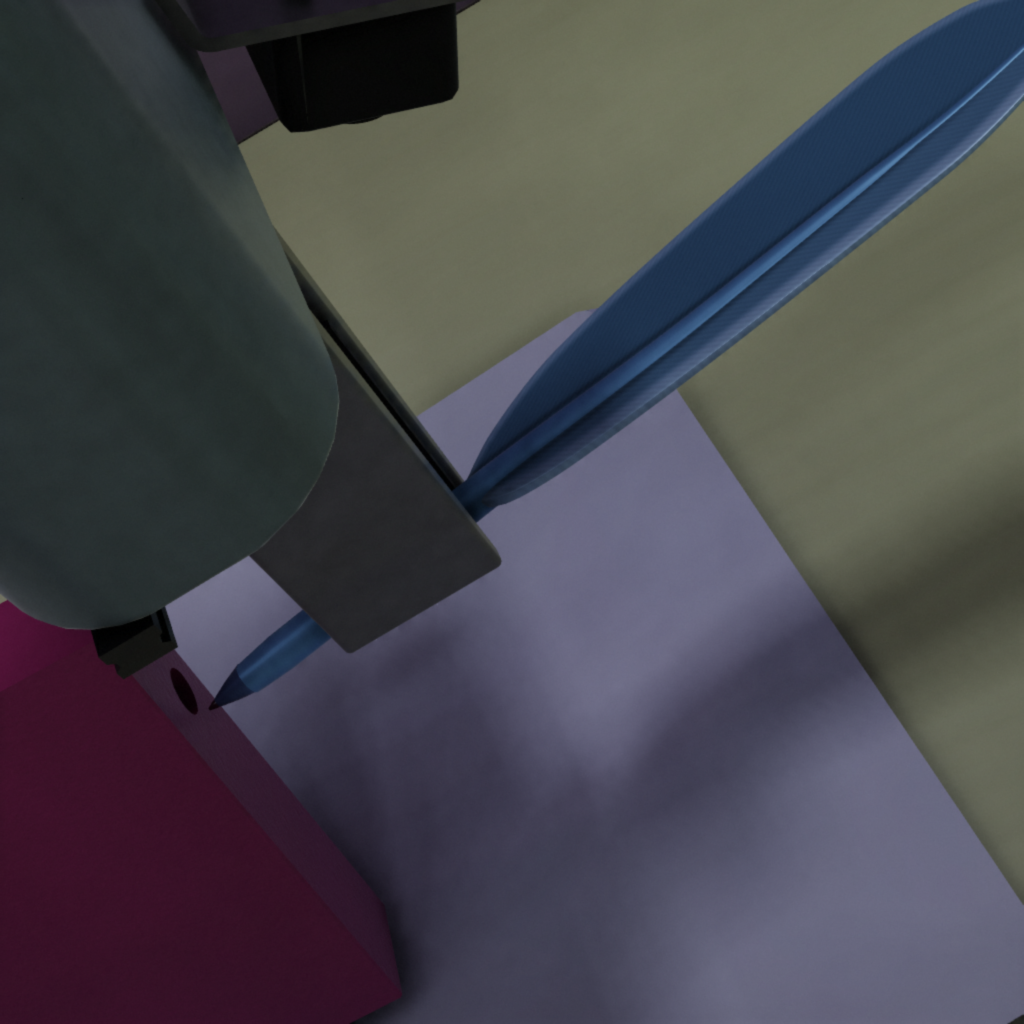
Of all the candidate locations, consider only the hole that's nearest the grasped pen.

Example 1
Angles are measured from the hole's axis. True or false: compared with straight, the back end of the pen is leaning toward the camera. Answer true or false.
true
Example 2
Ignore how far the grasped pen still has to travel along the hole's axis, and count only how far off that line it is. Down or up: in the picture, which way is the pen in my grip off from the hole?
down
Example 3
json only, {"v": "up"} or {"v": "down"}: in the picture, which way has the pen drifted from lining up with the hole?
{"v": "down"}
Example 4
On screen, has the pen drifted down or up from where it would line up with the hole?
Down
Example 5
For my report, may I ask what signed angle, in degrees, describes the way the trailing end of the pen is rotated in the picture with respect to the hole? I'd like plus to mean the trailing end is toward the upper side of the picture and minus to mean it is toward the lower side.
+10°
